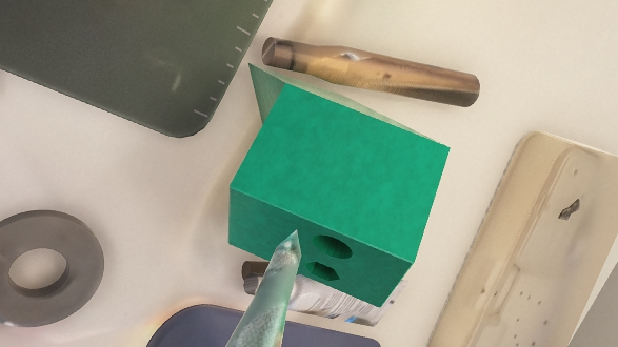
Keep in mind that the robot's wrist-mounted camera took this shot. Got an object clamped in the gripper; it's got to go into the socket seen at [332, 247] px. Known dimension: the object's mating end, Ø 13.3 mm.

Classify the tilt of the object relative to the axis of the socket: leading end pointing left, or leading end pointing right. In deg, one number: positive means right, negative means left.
-4
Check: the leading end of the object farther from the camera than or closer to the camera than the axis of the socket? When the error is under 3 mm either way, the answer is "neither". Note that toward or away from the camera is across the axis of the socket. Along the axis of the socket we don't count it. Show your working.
Leading end at (296, 229), socket at (332, 247)
Gap along the axis ≈ 7.9 mm
Pushed straight in, it lands at (306, 208)
Its miss has a component of 24.8 px closer to the camera
Scale that way ≈ 1.33 px/mm
Offset = 24.8 / 1.33 = 18.6 mm
=> closer
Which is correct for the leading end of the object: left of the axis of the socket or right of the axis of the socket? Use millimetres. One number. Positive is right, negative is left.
-12.8
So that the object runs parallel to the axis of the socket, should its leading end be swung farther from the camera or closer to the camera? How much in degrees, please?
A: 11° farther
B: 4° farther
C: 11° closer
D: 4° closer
C
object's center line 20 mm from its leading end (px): (277, 282)
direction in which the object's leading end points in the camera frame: [0.26, -0.69, 0.68]
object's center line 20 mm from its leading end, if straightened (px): (271, 286)
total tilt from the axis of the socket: 11°
